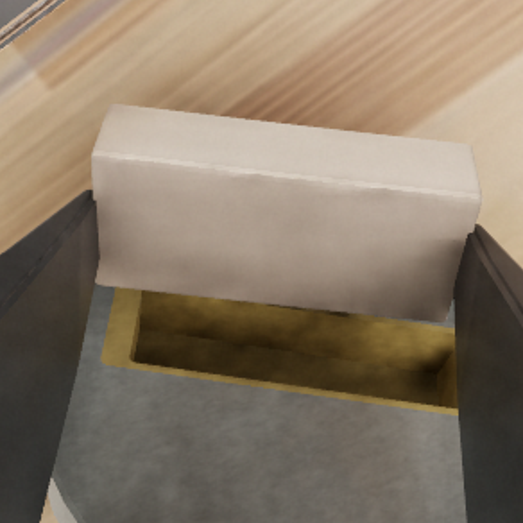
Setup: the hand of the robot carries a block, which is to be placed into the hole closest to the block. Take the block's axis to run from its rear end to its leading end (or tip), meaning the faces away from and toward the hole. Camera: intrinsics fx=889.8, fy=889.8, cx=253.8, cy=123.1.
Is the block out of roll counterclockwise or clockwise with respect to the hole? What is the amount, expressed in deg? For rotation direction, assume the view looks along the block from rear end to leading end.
0 degrees
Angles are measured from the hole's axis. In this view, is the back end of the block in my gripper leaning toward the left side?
Yes
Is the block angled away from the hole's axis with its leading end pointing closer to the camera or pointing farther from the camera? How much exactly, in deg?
Closer, 13 degrees
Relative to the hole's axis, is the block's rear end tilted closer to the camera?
No
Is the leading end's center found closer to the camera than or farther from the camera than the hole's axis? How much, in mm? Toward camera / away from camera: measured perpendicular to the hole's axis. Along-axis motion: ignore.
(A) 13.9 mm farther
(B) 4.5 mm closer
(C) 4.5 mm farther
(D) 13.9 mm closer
C
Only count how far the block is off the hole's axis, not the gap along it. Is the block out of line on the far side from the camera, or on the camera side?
On the far side from the camera, 4.5 mm.
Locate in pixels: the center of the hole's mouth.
[302, 347]
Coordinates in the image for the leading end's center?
[272, 277]
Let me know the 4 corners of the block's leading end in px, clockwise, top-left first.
[110, 231], [438, 267], [446, 327], [93, 287]
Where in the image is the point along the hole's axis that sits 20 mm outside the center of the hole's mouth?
[323, 292]
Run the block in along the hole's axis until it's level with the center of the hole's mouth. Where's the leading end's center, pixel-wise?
[262, 309]
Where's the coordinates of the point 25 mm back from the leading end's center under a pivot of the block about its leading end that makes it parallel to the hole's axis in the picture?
[296, 194]
